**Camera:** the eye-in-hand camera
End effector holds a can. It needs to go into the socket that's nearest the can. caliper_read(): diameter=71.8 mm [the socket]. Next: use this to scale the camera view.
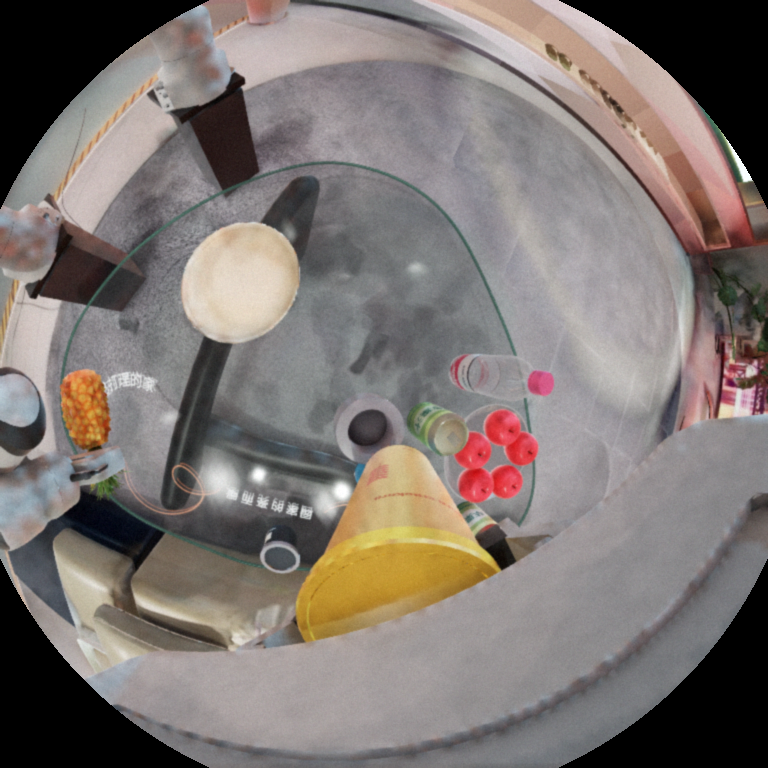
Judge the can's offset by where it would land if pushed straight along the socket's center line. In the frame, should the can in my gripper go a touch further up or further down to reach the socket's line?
down
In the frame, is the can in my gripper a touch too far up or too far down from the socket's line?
up
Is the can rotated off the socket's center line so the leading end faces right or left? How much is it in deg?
right, 16°
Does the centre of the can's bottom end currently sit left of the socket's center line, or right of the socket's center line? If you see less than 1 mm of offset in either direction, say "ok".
left
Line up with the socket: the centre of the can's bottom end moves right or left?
right
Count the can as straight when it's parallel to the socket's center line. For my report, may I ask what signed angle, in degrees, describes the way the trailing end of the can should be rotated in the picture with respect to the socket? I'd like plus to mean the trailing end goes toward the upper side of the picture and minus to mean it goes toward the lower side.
-10°
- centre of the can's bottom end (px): [398, 479]
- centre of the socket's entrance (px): [370, 431]
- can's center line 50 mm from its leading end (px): [399, 494]
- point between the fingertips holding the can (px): [405, 585]
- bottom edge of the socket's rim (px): [371, 453]
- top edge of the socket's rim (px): [370, 409]
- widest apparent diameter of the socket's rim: 46 px
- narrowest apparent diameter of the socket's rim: 43 px
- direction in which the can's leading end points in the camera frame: [0.04, 0.07, 1.00]
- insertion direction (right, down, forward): [-0.24, -0.11, 0.96]
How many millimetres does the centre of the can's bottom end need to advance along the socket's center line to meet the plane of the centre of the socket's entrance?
Hard to tell at this size: roughly 174 to 220 mm. A closer look would settle it.
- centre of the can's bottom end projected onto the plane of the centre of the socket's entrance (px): [363, 429]
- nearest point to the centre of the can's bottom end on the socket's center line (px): [409, 481]
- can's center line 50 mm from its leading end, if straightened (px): [416, 503]
